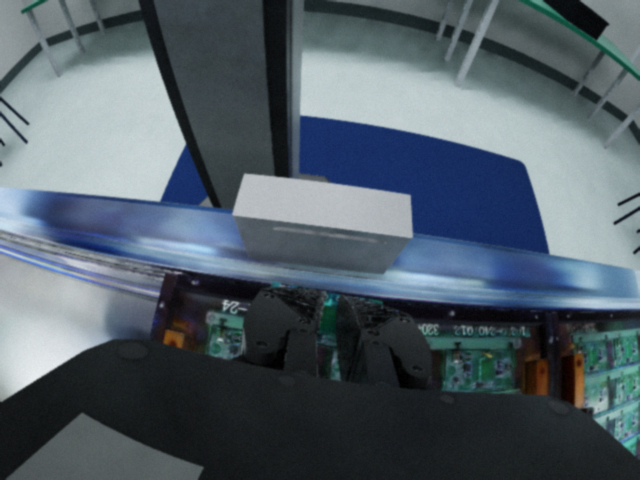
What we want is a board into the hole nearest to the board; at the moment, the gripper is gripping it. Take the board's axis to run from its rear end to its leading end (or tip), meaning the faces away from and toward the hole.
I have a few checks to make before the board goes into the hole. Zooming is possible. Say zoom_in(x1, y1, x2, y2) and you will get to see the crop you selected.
zoom_in(230, 140, 470, 380)
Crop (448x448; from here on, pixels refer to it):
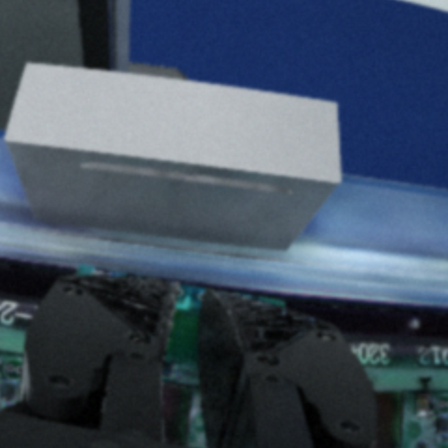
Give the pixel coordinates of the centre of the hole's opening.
[188, 177]
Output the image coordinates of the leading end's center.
[182, 283]
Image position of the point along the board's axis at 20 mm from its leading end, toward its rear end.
[171, 345]
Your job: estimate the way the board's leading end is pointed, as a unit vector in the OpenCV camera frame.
[0.17, -0.88, 0.45]
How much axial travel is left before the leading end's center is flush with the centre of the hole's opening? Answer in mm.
29.8 mm
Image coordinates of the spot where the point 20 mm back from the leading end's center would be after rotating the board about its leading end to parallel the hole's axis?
[175, 346]
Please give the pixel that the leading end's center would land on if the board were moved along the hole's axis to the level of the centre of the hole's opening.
[190, 197]
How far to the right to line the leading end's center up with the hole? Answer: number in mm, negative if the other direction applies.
-1.4
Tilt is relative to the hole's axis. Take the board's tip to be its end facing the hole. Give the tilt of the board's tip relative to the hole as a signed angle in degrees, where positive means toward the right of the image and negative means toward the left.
+3.8°
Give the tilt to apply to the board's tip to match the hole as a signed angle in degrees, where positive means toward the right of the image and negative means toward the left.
-3.8°
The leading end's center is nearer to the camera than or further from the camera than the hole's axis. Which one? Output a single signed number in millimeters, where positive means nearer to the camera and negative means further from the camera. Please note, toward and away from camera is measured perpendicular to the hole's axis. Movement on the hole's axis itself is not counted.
-14.7
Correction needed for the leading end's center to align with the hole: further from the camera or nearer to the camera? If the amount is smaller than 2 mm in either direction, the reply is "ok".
Nearer
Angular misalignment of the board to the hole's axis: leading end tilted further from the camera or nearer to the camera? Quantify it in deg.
0.9° further
